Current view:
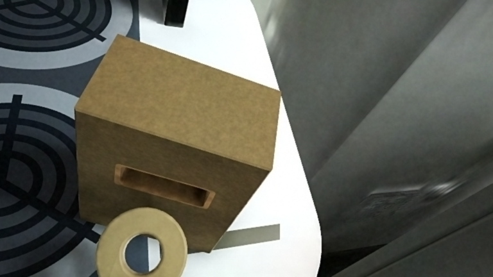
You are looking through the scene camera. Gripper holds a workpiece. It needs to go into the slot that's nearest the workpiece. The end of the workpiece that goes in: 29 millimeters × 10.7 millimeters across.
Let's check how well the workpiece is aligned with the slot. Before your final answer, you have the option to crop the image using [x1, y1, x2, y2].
[100, 97, 280, 277]
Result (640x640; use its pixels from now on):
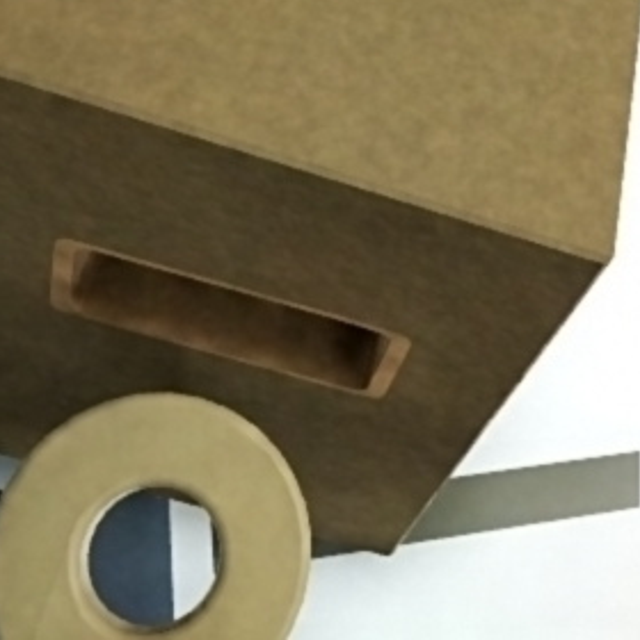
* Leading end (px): (199, 399)
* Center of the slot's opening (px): (228, 322)
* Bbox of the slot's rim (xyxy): [67, 242, 395, 393]
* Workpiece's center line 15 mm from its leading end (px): (150, 556)
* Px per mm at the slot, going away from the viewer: 4.9
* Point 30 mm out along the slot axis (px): (132, 619)
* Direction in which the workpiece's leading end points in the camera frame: [0.24, -0.93, 0.29]
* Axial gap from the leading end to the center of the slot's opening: 8.1 mm
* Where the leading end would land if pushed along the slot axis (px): (222, 328)
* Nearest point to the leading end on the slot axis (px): (205, 394)
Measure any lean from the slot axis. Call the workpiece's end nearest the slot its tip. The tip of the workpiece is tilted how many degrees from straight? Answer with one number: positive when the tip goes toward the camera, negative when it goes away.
+22°
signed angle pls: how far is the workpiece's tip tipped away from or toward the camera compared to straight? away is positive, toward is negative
-22°
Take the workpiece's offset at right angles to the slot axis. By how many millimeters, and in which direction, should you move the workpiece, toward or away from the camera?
1.5 mm toward the camera
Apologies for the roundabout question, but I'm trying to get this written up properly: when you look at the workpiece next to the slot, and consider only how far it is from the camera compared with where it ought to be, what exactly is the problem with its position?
It's too far from the camera
